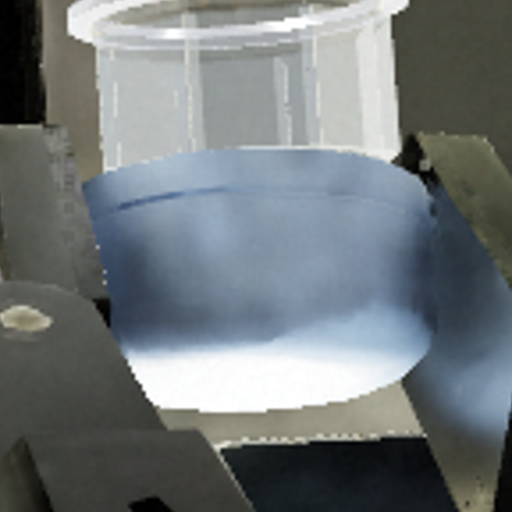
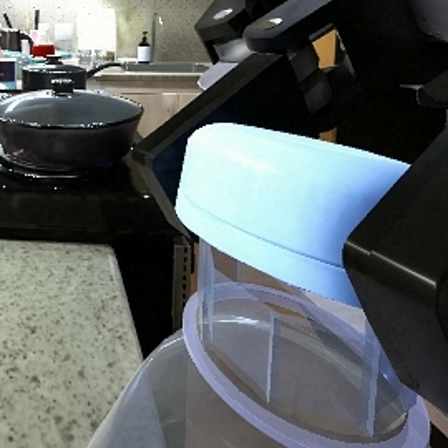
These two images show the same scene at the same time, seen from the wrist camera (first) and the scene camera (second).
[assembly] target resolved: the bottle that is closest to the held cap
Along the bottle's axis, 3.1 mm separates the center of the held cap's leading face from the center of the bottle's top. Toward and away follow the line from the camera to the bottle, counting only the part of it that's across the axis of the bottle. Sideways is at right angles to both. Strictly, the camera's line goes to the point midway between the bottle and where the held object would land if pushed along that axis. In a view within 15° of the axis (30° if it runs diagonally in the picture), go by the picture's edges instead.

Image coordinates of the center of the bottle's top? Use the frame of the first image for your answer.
[246, 169]
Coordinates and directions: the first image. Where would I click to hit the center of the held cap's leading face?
[238, 204]
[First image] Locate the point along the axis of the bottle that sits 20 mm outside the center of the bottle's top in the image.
[260, 393]
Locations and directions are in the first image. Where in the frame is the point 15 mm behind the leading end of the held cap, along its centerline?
[246, 368]
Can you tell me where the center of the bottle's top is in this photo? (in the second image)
[293, 267]
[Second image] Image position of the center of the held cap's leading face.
[287, 245]
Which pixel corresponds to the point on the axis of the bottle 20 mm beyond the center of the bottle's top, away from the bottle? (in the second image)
[299, 140]
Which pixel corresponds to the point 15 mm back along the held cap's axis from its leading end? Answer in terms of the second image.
[302, 149]
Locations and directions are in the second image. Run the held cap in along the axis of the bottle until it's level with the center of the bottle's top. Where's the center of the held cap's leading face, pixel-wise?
[286, 264]
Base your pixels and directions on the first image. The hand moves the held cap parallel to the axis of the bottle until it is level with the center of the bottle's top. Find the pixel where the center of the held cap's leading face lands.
[236, 170]
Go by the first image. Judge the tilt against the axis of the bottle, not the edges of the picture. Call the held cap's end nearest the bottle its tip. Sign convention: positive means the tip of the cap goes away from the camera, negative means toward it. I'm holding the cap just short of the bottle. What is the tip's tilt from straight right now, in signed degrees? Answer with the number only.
12
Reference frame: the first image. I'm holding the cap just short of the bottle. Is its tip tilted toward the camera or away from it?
Away from the camera.
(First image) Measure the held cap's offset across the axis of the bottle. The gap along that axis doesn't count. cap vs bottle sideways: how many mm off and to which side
0.9 mm, left
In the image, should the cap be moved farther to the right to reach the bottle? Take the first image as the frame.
Yes
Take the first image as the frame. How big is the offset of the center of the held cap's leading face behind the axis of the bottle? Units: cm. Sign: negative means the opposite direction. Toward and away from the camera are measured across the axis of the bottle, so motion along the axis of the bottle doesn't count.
0.02
